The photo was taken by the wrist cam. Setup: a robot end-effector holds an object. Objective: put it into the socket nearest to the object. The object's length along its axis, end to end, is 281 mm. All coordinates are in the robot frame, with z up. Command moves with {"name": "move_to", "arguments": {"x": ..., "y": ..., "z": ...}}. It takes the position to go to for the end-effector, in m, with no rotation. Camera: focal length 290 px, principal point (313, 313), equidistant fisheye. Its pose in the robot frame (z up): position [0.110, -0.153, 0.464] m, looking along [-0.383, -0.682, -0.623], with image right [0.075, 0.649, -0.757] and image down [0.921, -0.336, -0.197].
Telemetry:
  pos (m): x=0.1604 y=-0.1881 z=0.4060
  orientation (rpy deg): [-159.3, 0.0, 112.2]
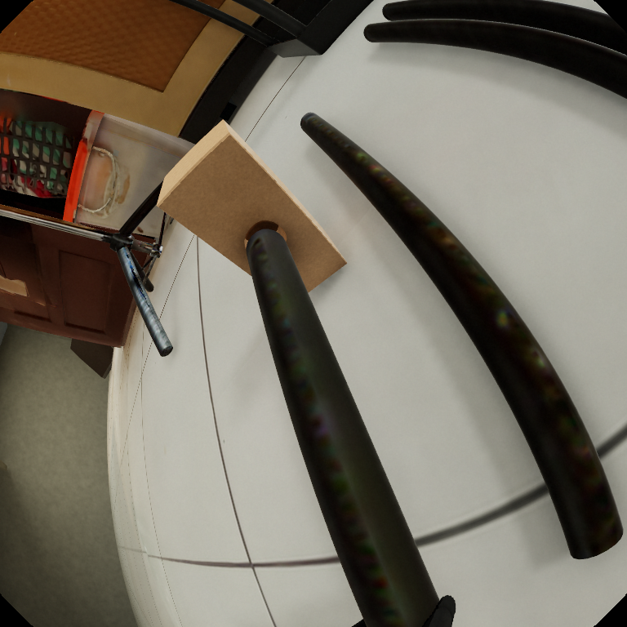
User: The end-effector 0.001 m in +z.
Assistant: {"name": "move_to", "arguments": {"x": 0.1604, "y": -0.1881, "z": 0.4070}}
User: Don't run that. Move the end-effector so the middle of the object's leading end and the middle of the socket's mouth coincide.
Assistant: {"name": "move_to", "arguments": {"x": 0.1584, "y": -0.1864, "z": 0.4074}}
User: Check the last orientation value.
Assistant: [-159.3, 0.0, 112.2]
